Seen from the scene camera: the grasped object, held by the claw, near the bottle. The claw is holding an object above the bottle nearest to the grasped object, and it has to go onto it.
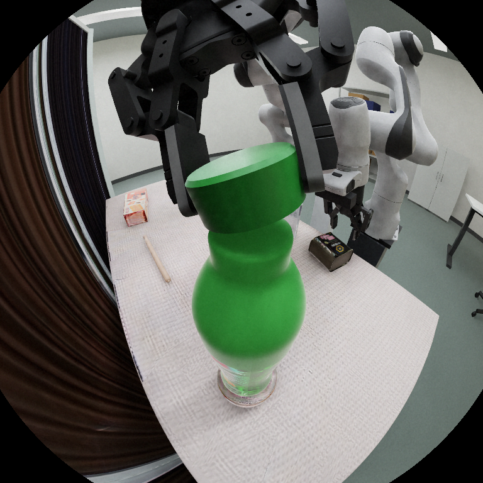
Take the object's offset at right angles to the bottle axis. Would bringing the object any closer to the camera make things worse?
No
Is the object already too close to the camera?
No
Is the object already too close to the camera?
No
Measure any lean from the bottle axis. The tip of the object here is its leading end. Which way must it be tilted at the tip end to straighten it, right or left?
left
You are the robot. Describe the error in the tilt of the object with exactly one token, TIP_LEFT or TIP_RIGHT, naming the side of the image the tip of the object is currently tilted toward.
TIP_RIGHT
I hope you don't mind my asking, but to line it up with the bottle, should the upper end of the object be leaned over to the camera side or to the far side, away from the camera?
Camera side
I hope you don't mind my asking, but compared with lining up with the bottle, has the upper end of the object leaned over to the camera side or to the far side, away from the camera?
Far side
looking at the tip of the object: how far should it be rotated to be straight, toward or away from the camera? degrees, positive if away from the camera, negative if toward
+2°
